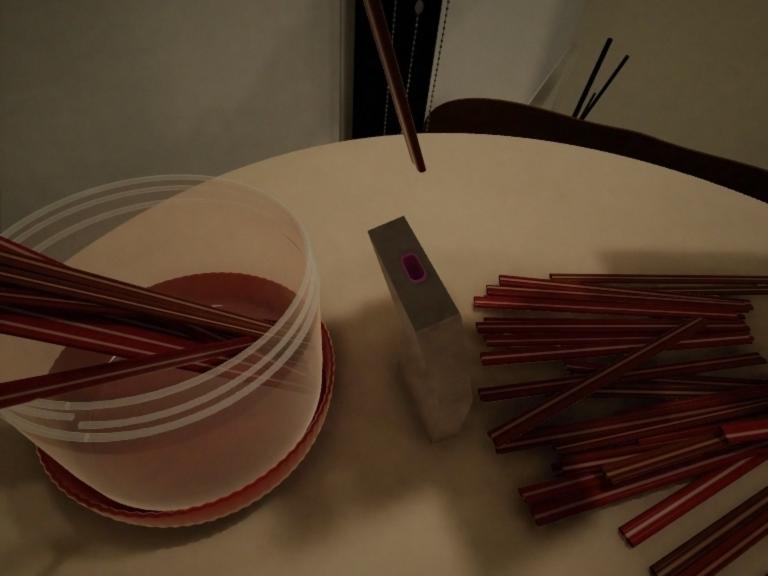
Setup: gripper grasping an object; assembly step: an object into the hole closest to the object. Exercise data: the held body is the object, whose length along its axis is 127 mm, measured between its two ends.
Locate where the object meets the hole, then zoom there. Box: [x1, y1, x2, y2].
[260, 60, 580, 380]
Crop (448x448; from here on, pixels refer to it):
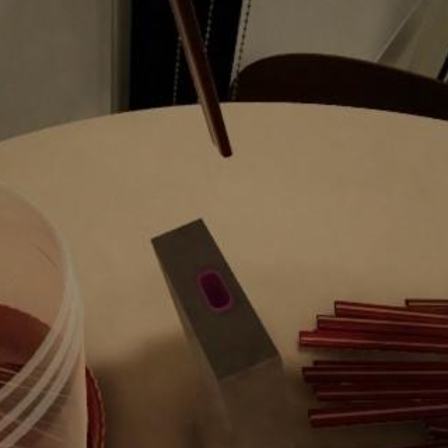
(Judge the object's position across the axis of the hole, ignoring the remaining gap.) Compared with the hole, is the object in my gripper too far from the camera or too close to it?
It's too far from the camera.
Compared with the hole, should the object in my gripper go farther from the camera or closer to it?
It should go closer to the camera.
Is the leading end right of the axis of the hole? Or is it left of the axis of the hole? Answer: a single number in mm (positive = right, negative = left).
6
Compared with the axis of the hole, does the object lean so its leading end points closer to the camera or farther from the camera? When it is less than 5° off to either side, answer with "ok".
ok
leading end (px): (221, 146)
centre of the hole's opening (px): (214, 290)
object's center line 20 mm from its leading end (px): (184, 17)
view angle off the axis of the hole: 39°
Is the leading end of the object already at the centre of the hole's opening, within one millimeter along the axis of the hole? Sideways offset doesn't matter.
no
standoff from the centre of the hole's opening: 22 mm
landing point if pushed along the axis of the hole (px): (240, 244)
